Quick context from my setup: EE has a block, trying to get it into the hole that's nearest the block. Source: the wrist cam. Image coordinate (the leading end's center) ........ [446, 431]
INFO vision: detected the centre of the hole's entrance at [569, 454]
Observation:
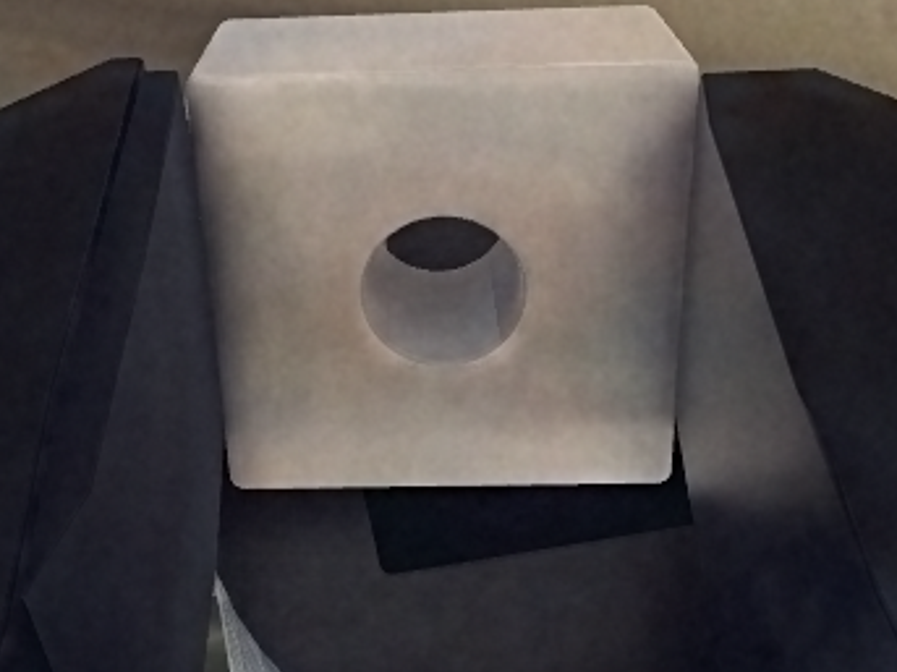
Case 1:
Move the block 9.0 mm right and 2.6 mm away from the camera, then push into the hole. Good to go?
No. Tilt the block's tail end 13 deg towards the camera, pivoting on its leading end. Roll it 11 deg counterclockwise, as seen from its tail end. Then make that move, and guide it straight in.
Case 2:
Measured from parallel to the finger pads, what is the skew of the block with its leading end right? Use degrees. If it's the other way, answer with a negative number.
-1
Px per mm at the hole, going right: 13.4
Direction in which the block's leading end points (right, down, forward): [0.03, 0.92, 0.38]
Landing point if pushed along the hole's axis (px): [447, 473]
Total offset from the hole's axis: 9.4 mm
